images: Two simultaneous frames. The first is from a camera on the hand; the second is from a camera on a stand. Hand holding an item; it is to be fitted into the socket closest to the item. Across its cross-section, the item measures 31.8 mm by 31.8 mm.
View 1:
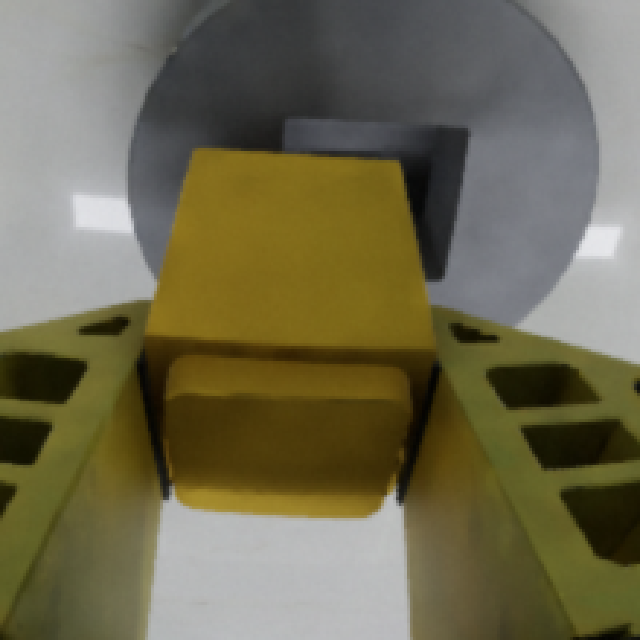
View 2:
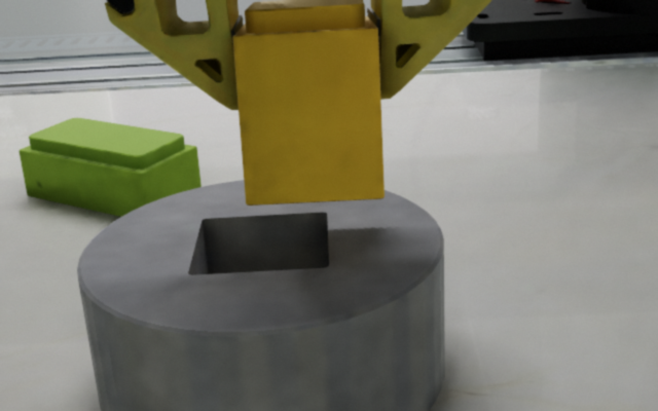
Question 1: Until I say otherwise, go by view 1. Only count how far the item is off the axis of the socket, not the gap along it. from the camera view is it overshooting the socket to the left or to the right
to the left
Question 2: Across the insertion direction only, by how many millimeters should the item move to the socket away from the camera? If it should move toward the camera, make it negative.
+4 mm
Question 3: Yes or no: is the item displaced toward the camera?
Yes
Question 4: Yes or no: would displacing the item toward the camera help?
No
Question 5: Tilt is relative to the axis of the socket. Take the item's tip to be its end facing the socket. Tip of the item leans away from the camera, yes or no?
No
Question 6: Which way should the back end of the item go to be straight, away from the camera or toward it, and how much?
Toward the camera, 7 degrees.
